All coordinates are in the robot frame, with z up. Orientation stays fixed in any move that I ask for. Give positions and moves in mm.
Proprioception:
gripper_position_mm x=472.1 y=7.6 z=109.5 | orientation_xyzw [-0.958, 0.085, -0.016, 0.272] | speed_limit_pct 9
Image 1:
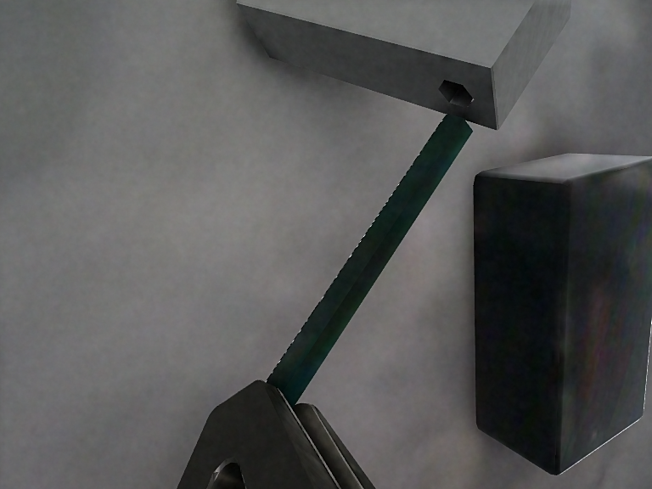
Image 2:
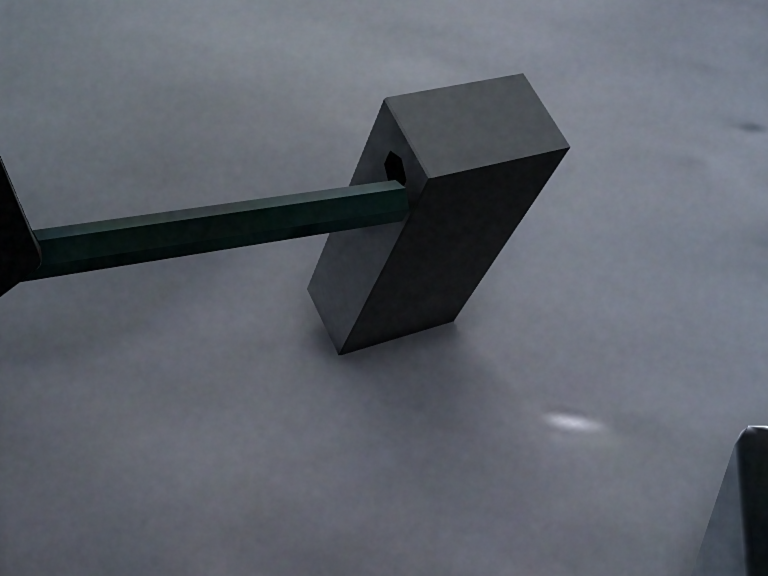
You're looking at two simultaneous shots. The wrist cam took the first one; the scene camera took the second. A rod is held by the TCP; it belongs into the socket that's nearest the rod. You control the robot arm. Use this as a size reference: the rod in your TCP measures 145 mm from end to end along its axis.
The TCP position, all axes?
x=472.1 y=7.6 z=109.5
